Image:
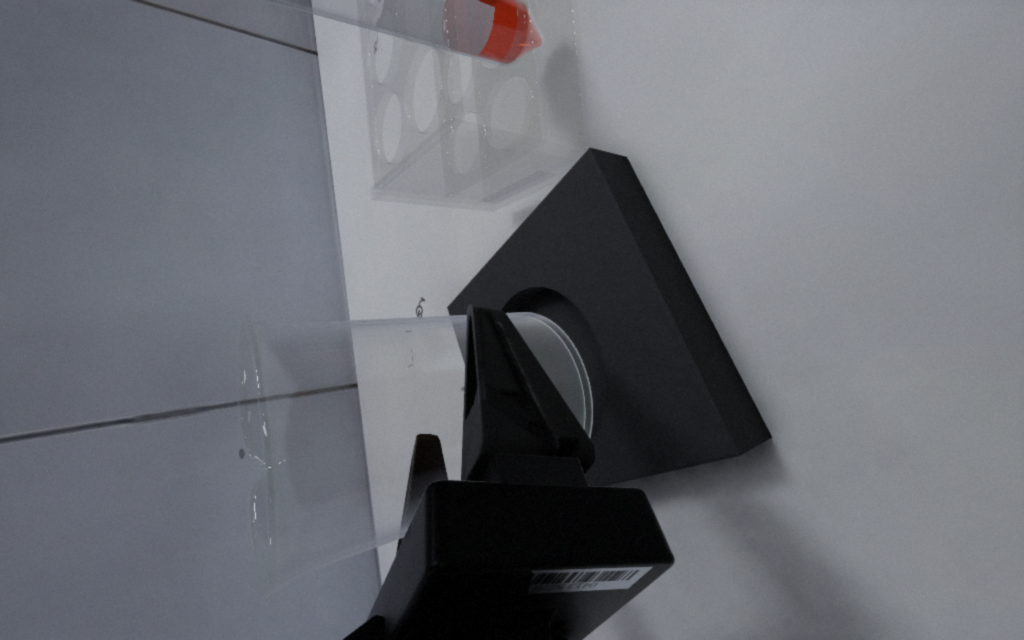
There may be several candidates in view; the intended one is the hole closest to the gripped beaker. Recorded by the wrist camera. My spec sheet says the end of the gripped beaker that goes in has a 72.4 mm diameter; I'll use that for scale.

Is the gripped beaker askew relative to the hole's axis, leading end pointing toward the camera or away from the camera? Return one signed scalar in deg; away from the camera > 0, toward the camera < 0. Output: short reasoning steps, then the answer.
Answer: If it were straight, the gripped beaker would be seen about 51° from end-on
It's seen about 52° from end-on
Its back end leans 52 - 51 = 1° away from the camera, so its leading end points toward the camera
Final answer: -1
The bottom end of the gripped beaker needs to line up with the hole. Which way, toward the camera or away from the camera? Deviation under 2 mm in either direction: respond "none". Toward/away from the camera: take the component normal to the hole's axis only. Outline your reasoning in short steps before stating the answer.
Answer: Leading end at [535, 394], hole at [539, 372]
Gap along the axis ≈ 8.2 mm
Pushed straight in, it lands at [549, 390]
Its miss has a component of 5.9 px toward the camera
Scale that way ≈ 1.43 px/mm
Offset = 5.9 / 1.43 = 4.1 mm
Final answer: away
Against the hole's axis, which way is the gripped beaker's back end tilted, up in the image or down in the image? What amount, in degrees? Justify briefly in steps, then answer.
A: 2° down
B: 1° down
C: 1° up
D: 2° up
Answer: Leading end at [535, 394]
50 mm back along its center line: [430, 415]
If it were straight, that would be at [432, 418]
The difference has a component of 4.0 px up in the image
At about 2.77 px/mm, that's 4.0 / 2.77 = 1.4 mm
Its back end leans asin(1.4 / 50) = 2° that way, so its leading end points down in the image
Final answer: D
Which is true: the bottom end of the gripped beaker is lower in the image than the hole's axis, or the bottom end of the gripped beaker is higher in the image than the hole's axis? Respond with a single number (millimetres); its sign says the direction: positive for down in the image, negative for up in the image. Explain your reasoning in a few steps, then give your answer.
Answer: Leading end at [535, 394], hole at [539, 372]
Gap along the axis ≈ 8.2 mm
Pushed straight in, it lands at [549, 390]
Its miss has a component of 20.5 px down in the image
Scale that way ≈ 2.23 px/mm
Offset = 20.5 / 2.23 = 9.2 mm
Final answer: 9.2
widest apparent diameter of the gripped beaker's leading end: 165 px
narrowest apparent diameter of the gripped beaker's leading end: 101 px
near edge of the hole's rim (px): [602, 356]
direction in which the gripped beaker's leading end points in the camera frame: [0.80, -0.05, 0.59]
